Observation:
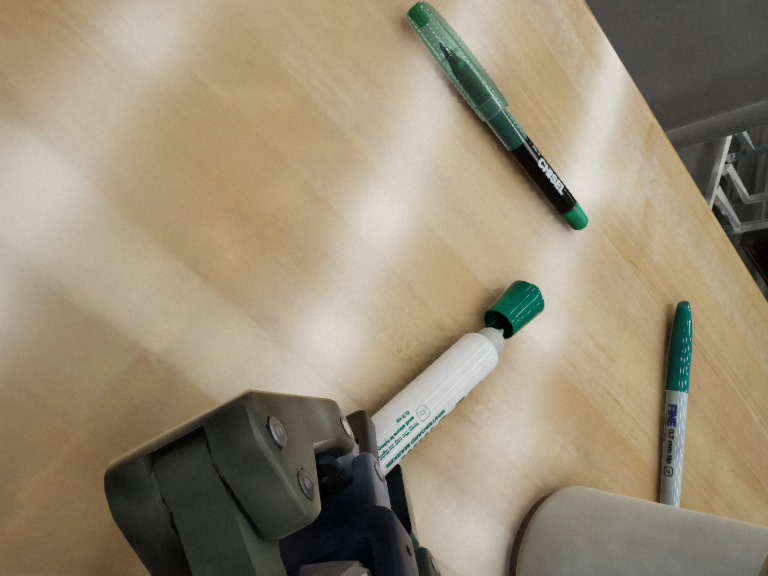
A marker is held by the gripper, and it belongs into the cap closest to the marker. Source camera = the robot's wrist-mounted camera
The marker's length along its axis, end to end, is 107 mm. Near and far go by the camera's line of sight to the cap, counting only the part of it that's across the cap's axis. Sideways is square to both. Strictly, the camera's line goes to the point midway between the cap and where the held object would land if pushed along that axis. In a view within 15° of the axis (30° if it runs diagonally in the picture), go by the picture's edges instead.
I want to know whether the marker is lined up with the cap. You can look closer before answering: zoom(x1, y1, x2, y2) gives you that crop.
zoom(410, 290, 550, 430)
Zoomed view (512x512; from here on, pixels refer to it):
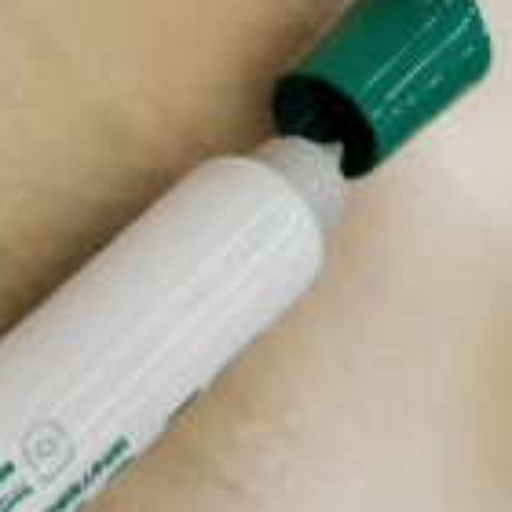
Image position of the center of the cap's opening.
(322, 126)
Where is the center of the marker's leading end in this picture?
(339, 145)
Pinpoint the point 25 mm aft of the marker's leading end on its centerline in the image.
(208, 267)
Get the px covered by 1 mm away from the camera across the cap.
5.4
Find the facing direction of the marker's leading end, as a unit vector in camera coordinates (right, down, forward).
[0.68, -0.49, 0.54]
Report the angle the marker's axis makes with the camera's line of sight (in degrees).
50.6°
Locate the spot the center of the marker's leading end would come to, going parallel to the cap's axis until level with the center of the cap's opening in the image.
(341, 143)
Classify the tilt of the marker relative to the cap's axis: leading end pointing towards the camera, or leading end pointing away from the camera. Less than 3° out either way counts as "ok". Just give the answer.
ok
